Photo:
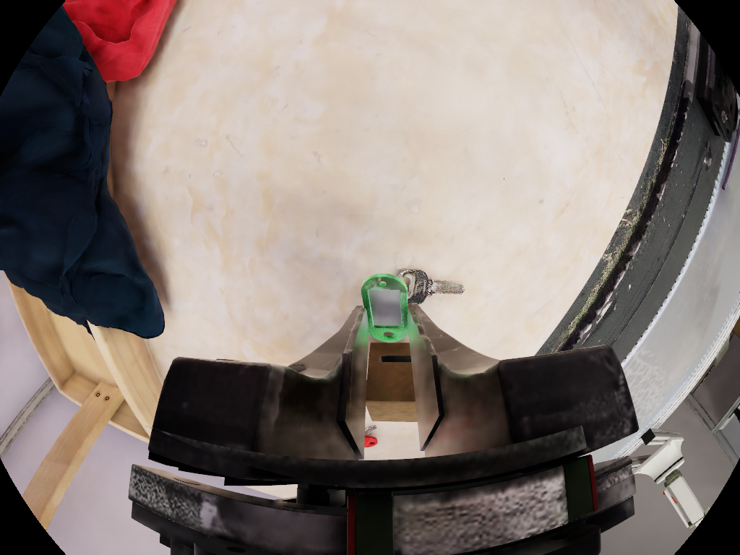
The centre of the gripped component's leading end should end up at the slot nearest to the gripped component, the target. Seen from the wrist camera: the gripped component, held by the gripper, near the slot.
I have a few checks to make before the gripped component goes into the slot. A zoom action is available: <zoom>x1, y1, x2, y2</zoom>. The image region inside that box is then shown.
<zoom>340, 260, 460, 380</zoom>
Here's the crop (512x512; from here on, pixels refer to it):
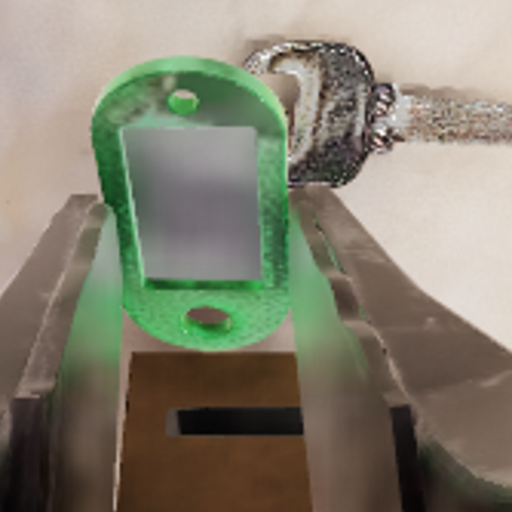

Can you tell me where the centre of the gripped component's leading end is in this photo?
(210, 344)

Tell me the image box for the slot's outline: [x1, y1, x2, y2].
[174, 407, 342, 435]

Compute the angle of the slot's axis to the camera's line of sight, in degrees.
29 degrees

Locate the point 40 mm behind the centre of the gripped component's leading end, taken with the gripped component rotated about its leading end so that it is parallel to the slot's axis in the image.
(186, 143)

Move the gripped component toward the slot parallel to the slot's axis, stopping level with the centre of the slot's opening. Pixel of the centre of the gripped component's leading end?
(217, 403)

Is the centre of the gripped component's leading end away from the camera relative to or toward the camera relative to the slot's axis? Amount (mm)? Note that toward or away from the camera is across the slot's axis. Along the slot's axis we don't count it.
Away, 3.6 mm

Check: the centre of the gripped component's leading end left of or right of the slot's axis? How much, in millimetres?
Left, 5.7 mm

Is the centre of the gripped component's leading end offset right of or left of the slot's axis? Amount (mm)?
Left, 5.7 mm

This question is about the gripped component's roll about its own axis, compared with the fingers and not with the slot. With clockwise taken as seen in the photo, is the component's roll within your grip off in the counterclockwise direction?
No

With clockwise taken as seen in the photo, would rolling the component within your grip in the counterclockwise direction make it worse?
No

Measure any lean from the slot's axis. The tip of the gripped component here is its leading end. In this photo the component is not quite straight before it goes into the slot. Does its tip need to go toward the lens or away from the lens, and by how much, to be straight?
Away from the lens, 4°

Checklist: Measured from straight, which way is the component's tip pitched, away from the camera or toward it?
The tip is pitched 4° toward the camera.
